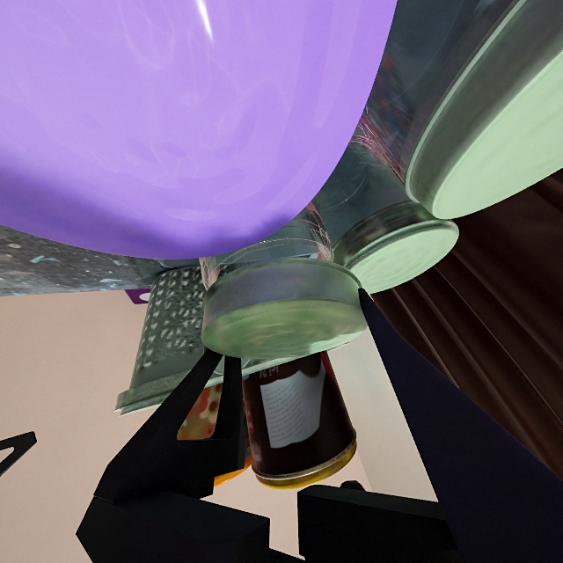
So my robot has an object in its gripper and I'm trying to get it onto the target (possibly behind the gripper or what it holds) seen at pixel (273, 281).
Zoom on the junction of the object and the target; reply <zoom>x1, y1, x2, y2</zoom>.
<zoom>150, 120, 450, 420</zoom>
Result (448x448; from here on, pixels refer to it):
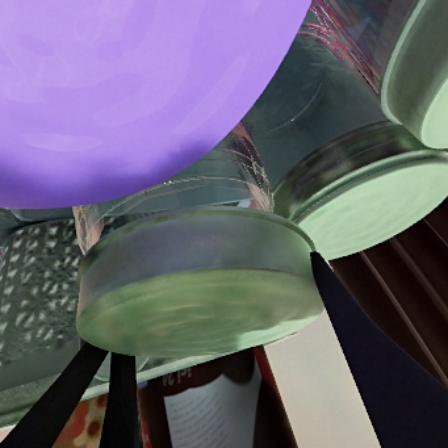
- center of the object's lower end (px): (199, 284)
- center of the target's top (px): (183, 241)
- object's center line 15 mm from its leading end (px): (203, 318)
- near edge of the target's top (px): (167, 183)
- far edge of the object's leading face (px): (206, 321)
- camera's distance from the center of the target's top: 12.2 cm
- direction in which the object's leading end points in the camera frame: [-0.10, -0.80, 0.59]
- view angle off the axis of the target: 64°
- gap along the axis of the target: 22.2 mm
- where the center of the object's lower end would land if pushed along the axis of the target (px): (186, 240)
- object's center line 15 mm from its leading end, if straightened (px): (208, 319)
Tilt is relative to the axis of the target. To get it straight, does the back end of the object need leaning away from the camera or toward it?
Away from the camera
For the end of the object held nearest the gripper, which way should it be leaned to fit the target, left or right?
right
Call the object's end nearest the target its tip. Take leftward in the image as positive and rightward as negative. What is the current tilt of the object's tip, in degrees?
-8°
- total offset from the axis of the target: 1.6 mm
